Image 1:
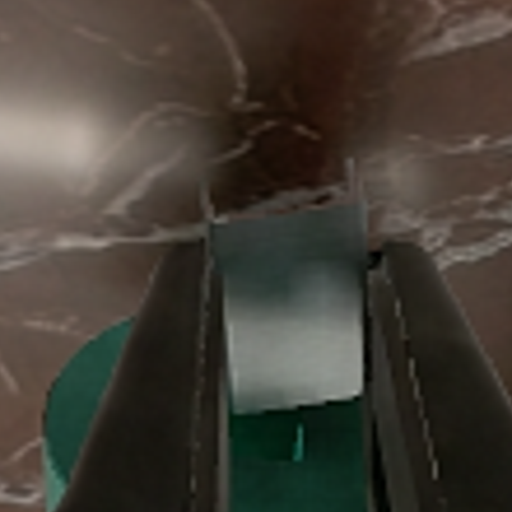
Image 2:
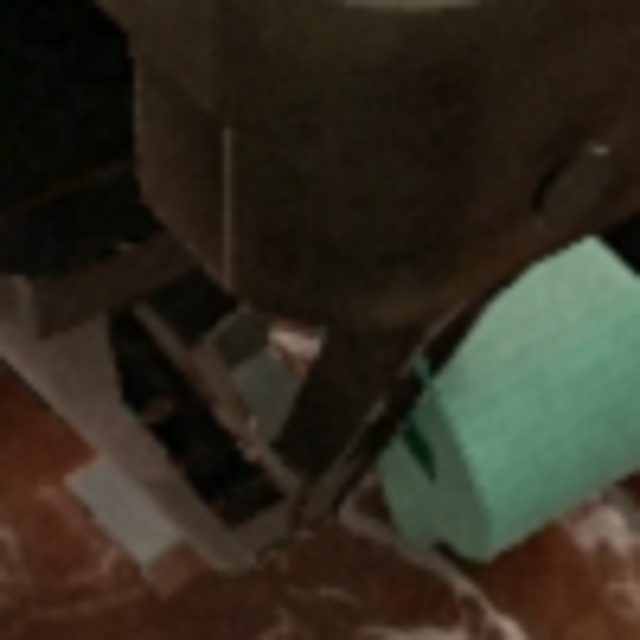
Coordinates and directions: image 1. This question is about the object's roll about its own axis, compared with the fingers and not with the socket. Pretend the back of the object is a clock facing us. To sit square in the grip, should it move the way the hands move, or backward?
It should move the way the hands move, 8°.

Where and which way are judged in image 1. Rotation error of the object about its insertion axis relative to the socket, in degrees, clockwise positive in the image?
-13

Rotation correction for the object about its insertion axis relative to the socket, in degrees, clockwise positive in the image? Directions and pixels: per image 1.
+13

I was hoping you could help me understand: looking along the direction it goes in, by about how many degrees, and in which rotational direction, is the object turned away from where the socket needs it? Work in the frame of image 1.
13° counterclockwise

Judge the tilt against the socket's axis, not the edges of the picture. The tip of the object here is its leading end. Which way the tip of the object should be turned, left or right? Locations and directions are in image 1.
It should be turned to the left.

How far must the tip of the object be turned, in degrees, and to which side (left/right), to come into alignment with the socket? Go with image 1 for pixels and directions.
9 degrees, left

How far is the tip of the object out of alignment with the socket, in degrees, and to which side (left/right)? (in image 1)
9 degrees, right

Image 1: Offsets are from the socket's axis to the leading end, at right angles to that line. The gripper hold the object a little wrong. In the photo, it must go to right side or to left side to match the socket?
Left side

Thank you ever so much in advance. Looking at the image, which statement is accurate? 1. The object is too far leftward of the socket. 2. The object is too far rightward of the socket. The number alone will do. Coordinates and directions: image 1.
2
